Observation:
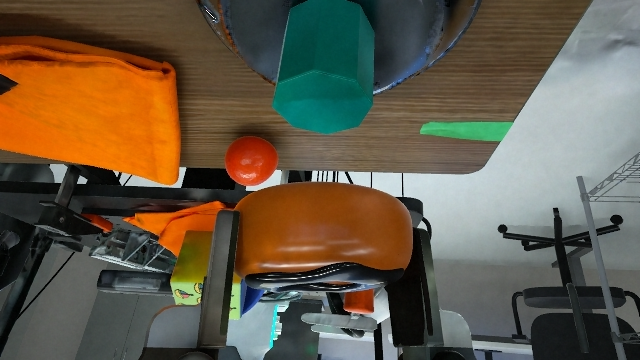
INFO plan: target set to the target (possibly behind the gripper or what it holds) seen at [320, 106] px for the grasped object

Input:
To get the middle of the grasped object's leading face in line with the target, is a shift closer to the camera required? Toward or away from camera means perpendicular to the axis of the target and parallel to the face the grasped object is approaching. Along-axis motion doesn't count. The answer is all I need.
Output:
yes
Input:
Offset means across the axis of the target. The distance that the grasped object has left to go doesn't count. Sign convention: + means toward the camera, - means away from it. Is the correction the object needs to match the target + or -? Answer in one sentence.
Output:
The correction is +.
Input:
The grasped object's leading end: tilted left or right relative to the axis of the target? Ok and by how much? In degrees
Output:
left, 4 degrees
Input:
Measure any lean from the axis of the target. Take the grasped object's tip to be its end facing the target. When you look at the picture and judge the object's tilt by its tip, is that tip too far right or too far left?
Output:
The tip is too far left.
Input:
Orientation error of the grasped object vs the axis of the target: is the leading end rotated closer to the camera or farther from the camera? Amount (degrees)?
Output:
closer, 4 degrees
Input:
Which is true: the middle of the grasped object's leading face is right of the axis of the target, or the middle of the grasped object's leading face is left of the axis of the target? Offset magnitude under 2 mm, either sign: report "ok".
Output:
right
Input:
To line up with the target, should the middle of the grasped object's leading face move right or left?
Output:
left
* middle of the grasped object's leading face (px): [321, 205]
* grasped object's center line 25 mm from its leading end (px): [319, 278]
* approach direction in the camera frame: [0.08, -0.90, 0.43]
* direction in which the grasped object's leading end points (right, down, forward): [0.02, -0.93, 0.37]
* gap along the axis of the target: 40.0 mm
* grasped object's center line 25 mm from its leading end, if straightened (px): [315, 277]
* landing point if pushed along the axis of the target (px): [329, 113]
